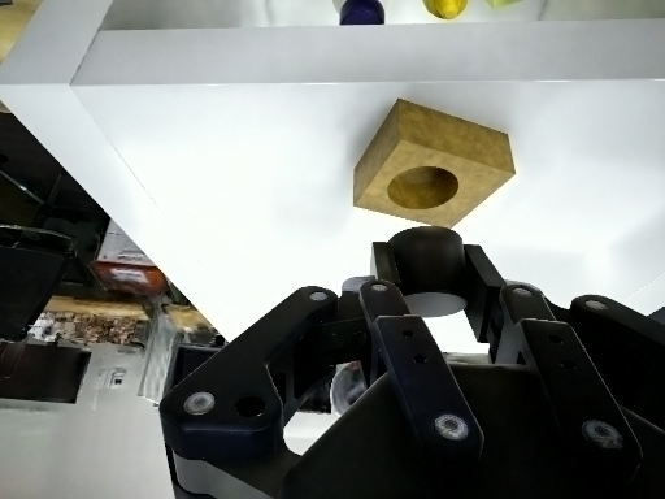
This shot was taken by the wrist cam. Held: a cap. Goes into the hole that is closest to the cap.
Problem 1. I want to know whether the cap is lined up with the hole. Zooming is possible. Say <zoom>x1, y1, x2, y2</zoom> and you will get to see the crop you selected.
<zoom>320, 100, 580, 360</zoom>
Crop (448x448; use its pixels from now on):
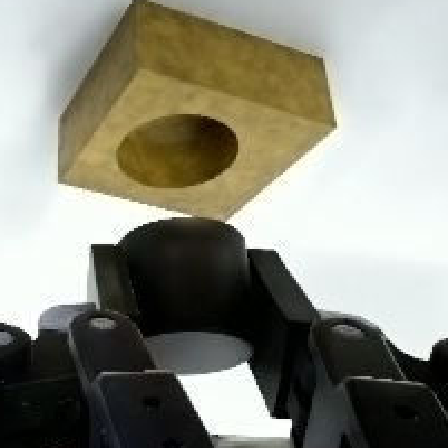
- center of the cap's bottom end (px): (179,248)
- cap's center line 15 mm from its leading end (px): (182,307)
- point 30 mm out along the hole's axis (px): (182,255)
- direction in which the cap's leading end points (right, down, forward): [0.05, -0.89, 0.46]
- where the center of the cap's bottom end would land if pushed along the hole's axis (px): (172,143)
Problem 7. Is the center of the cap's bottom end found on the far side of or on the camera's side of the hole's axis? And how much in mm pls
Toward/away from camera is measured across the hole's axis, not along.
4.8 mm to the camera's side
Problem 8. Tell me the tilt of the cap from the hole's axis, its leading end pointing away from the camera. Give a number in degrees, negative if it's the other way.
-1
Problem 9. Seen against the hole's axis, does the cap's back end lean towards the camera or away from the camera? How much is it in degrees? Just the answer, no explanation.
1° away
